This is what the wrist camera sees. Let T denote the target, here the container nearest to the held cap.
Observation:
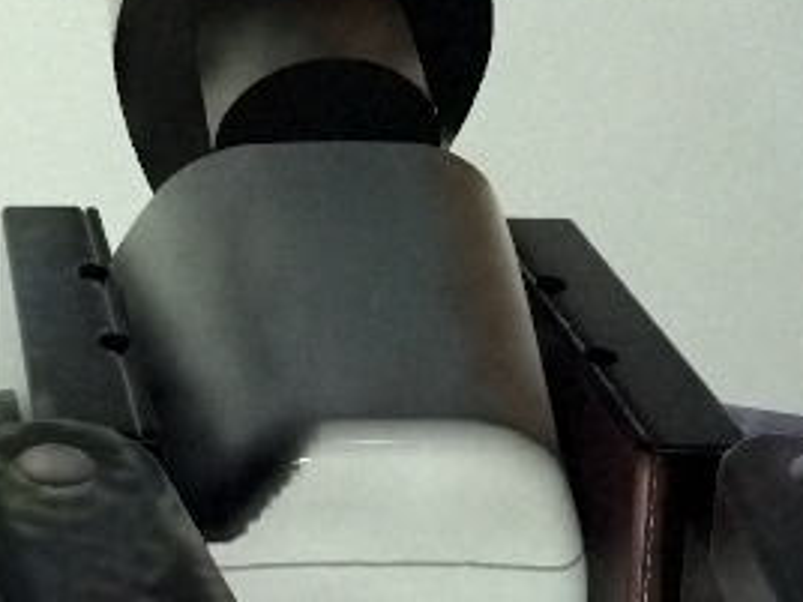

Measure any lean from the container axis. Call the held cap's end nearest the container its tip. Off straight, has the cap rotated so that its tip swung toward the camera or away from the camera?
Toward the camera
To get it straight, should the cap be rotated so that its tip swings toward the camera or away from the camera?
Away from the camera
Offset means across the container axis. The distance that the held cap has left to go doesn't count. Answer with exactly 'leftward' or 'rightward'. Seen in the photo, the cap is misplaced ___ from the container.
leftward
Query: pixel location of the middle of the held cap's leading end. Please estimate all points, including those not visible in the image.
[297, 352]
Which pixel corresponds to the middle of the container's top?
[327, 147]
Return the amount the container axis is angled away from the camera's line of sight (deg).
43°
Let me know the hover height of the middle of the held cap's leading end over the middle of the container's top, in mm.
20.4 mm
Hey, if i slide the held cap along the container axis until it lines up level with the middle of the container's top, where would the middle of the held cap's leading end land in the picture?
[257, 160]
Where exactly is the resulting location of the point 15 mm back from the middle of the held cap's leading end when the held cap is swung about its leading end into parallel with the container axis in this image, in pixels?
[332, 524]
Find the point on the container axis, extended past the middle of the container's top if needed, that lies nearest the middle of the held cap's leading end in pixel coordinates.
[374, 339]
